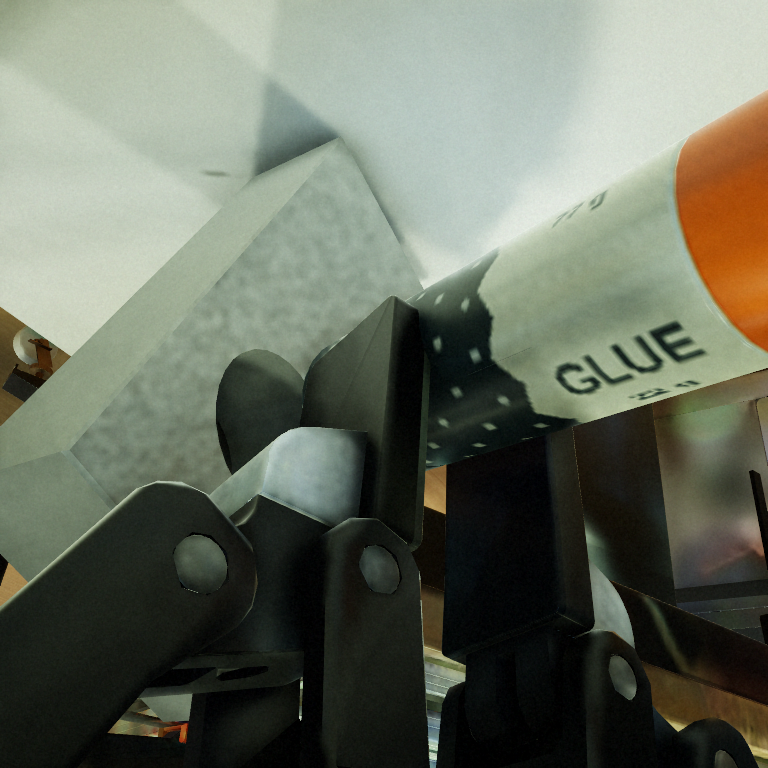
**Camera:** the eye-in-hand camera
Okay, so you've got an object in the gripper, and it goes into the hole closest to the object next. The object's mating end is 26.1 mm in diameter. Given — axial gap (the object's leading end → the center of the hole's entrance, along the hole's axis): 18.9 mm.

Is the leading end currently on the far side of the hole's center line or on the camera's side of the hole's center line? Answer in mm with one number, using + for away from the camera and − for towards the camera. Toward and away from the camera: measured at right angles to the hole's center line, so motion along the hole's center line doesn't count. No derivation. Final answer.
1

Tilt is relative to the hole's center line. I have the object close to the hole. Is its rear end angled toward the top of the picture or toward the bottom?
Top

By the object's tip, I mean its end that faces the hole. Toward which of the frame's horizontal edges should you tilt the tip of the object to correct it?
Toward the top edge

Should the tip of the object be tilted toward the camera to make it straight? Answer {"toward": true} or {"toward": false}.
{"toward": true}

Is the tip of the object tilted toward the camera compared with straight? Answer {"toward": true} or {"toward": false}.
{"toward": false}
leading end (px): (365, 410)
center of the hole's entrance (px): (275, 432)
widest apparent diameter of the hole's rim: 172 px
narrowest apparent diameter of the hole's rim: 104 px
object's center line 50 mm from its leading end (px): (583, 309)
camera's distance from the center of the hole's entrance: 15.1 cm
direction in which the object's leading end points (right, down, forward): [-0.57, 0.28, 0.78]
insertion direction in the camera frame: [-0.84, 0.24, 0.48]
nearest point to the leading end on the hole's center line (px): (361, 409)
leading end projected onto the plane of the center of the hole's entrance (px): (280, 433)
